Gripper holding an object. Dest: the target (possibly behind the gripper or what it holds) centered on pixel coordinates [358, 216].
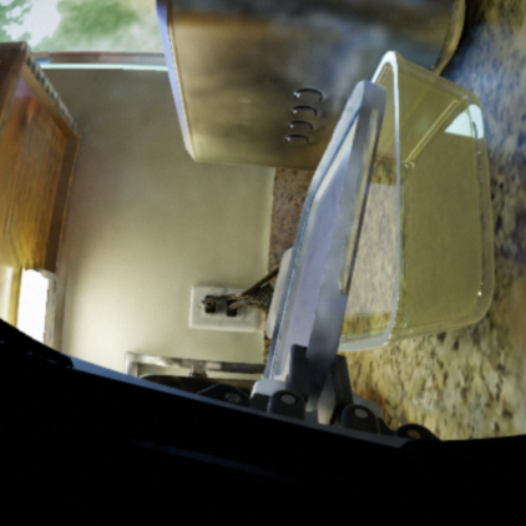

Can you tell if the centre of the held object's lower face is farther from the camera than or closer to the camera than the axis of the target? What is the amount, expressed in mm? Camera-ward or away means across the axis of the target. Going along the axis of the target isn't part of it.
Can't tell exactly from this view: somewhere between 21.0 mm closer and 6.0 mm closer. I'd look again from closer, or from another side.
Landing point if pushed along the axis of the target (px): (357, 265)
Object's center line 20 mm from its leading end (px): (289, 254)

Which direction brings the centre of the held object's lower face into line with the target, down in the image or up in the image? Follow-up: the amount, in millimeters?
Up, 30.2 mm

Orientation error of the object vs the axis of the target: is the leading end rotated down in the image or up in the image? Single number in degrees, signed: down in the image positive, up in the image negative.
11

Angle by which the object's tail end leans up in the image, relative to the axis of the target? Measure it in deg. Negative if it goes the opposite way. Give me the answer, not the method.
11
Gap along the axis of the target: 22.1 mm
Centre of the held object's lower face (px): (321, 263)
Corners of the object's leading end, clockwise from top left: (394, 63), (325, 416), (274, 402), (320, 193)

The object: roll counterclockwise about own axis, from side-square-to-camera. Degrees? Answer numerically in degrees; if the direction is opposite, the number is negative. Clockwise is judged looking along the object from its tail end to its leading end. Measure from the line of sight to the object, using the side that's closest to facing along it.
17
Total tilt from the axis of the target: 11°
